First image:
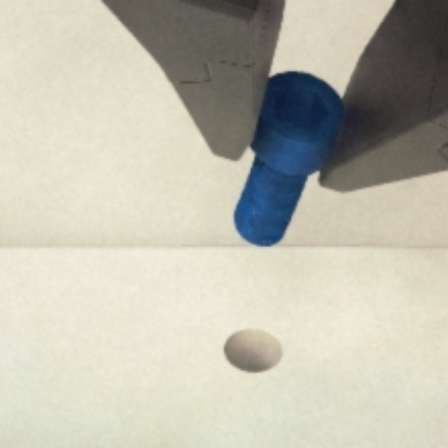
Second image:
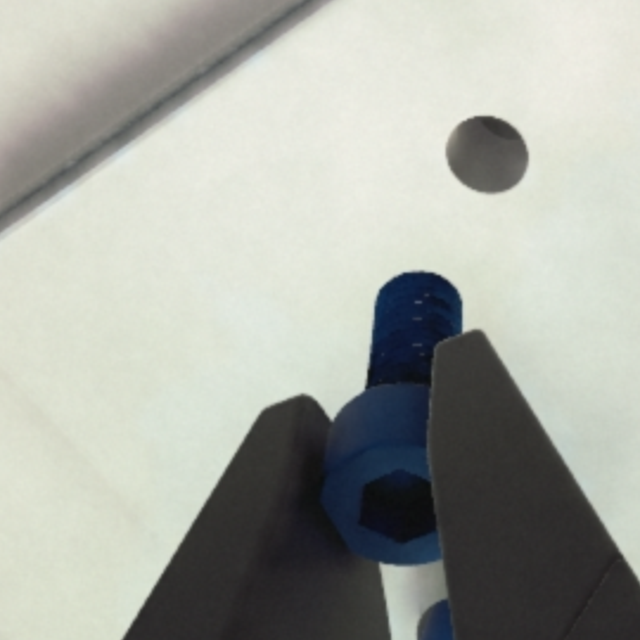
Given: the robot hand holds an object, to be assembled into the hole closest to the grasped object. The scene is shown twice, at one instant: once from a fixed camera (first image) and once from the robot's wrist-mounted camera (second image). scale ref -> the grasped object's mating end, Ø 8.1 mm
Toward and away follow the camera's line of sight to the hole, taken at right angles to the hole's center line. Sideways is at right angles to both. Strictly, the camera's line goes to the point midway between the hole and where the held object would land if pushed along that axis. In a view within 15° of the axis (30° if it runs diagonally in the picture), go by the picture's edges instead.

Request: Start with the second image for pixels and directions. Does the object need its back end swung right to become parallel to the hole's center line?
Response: no

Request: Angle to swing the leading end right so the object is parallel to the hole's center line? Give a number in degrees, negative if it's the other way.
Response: 11

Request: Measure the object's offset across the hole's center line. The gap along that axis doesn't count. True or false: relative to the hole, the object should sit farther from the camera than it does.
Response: False

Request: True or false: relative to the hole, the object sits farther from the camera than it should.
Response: True

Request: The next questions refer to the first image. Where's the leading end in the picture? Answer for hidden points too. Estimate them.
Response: (258, 224)

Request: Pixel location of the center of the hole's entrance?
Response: (253, 349)

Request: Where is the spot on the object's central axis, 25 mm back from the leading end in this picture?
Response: (296, 118)

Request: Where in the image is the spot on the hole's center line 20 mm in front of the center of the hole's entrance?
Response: (261, 261)

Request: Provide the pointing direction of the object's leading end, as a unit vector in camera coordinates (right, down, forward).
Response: [-0.18, 0.52, 0.83]

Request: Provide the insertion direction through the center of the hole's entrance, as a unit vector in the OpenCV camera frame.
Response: [-0.04, 0.65, 0.76]

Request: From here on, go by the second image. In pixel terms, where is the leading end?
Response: (418, 304)

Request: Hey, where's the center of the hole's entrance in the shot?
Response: (486, 155)

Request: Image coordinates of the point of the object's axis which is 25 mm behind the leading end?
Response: (402, 480)

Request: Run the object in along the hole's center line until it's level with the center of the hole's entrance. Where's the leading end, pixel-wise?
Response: (486, 168)

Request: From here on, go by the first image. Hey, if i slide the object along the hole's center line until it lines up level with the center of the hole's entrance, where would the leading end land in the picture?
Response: (247, 355)

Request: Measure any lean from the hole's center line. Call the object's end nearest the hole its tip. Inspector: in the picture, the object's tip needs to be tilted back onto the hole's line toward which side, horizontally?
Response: Right
